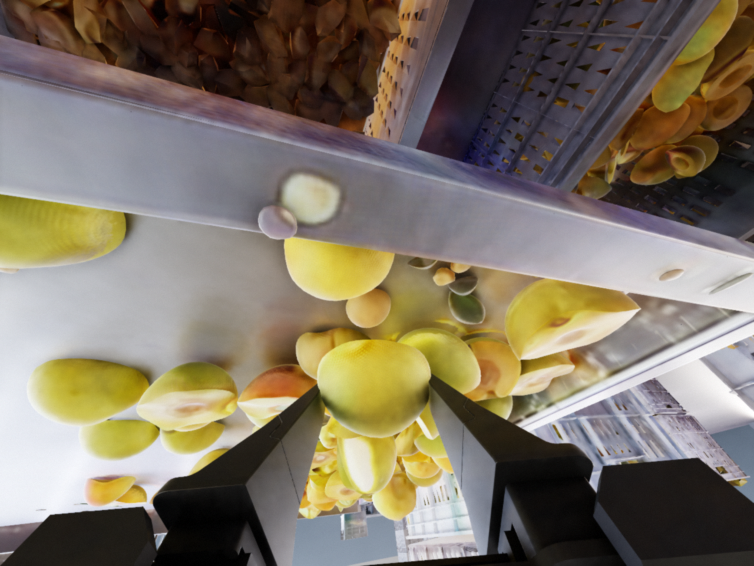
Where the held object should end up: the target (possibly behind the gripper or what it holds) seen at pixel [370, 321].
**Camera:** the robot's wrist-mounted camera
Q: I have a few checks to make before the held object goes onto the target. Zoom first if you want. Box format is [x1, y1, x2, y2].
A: [300, 310, 500, 510]
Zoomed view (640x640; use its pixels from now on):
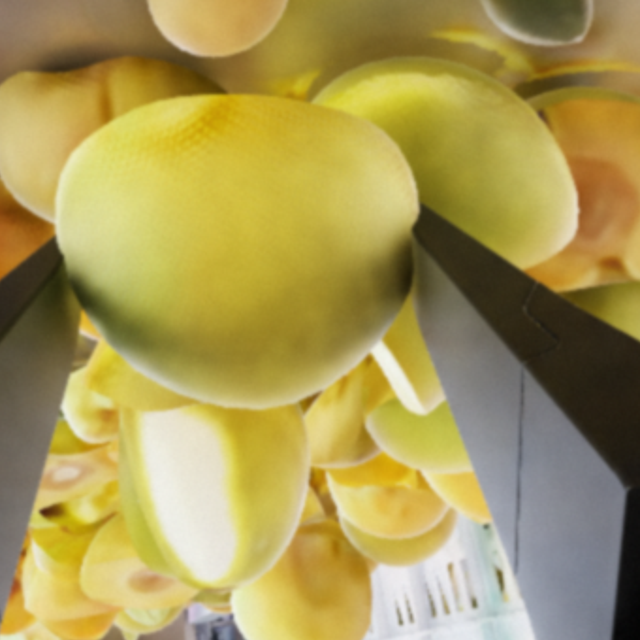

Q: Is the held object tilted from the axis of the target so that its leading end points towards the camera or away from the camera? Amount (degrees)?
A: away, 16°

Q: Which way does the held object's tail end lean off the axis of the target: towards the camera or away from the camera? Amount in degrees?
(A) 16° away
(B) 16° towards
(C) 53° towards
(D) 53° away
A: B

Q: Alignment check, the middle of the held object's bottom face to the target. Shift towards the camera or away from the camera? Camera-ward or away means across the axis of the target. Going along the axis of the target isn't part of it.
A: towards
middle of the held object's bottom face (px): (235, 209)
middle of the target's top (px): (225, 37)
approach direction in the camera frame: [-0.12, -0.71, 0.69]
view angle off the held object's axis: 50°
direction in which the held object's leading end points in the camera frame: [-0.05, -0.50, 0.86]
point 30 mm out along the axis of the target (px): (242, 176)
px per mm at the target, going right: 4.9
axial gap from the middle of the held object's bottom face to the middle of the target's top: 32.8 mm
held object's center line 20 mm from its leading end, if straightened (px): (248, 326)
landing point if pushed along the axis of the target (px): (218, 57)
